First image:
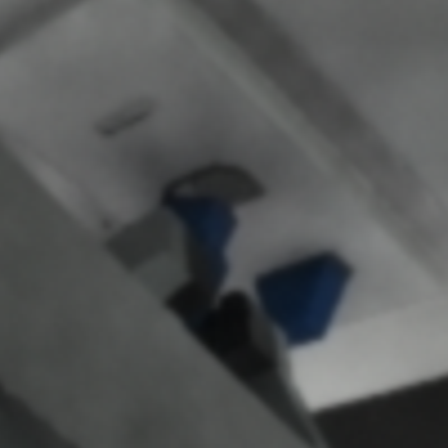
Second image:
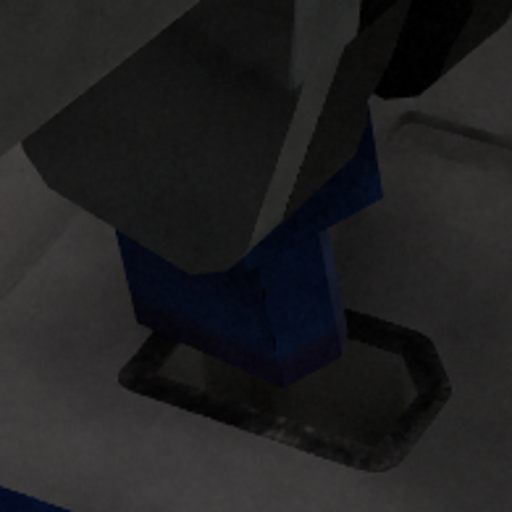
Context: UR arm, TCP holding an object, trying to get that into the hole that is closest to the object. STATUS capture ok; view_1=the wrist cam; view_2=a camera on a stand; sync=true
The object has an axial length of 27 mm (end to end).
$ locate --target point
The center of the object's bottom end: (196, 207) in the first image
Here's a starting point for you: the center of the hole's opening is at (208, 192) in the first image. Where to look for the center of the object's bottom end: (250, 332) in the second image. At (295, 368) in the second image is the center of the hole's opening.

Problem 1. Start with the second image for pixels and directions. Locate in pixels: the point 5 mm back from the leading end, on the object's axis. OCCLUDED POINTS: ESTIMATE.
(238, 272)

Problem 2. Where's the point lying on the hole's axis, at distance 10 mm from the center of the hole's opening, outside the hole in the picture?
(284, 265)

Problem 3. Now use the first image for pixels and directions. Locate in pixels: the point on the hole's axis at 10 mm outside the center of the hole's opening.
(203, 229)

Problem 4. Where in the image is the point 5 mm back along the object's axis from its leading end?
(188, 224)

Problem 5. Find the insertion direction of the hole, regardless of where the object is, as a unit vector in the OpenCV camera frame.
[0.08, -0.77, 0.64]

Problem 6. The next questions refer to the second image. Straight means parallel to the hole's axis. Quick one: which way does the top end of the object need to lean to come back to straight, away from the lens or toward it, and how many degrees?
Toward the lens, 14°

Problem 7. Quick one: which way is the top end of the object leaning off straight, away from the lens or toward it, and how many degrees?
Away from the lens, 14°

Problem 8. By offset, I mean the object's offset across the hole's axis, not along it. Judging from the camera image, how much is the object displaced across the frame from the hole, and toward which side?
2.9 mm toward the left

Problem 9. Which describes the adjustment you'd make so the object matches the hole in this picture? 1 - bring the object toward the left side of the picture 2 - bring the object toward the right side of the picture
2

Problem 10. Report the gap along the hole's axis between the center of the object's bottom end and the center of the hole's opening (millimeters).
2.6

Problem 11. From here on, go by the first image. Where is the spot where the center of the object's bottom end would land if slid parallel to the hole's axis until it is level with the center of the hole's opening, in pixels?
(198, 198)

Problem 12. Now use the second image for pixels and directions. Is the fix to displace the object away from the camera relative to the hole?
No

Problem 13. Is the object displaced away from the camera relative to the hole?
Yes

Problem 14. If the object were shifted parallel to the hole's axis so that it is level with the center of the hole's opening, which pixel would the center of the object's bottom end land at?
(254, 358)

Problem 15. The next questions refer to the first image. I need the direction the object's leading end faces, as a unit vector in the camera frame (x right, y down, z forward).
[0.33, -0.73, 0.60]

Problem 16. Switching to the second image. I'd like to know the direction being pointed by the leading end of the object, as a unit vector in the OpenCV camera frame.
[0.24, 0.82, 0.53]
